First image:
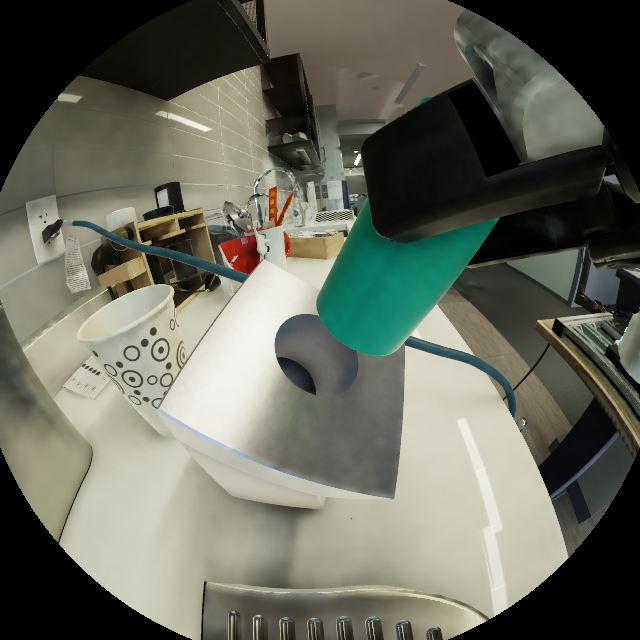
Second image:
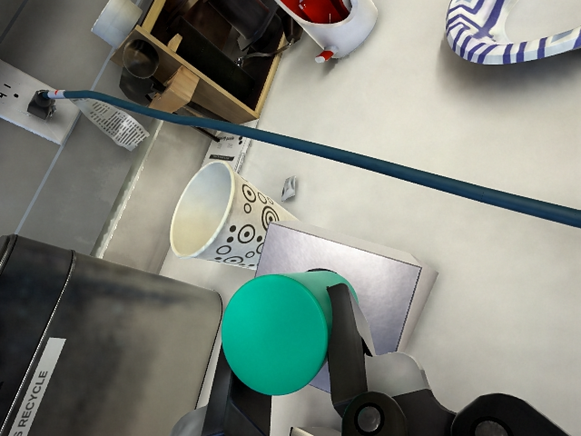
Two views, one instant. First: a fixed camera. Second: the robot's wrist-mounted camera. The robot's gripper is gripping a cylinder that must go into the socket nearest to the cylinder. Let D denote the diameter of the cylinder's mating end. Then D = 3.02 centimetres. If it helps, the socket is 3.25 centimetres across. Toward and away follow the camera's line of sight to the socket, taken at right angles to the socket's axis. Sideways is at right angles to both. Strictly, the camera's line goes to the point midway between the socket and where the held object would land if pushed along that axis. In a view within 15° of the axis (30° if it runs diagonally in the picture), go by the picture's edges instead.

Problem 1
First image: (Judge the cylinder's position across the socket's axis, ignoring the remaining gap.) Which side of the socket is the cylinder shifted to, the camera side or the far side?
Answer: The far side, 5.3 mm.
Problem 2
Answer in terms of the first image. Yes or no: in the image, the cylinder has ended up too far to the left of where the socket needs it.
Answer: No
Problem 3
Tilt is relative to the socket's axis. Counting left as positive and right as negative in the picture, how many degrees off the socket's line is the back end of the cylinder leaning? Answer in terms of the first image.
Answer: 9°
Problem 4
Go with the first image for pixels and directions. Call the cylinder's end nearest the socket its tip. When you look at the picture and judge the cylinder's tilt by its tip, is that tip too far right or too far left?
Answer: The tip is too far right.
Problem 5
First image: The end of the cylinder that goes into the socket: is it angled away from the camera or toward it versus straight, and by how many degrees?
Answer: Toward the camera, 3°
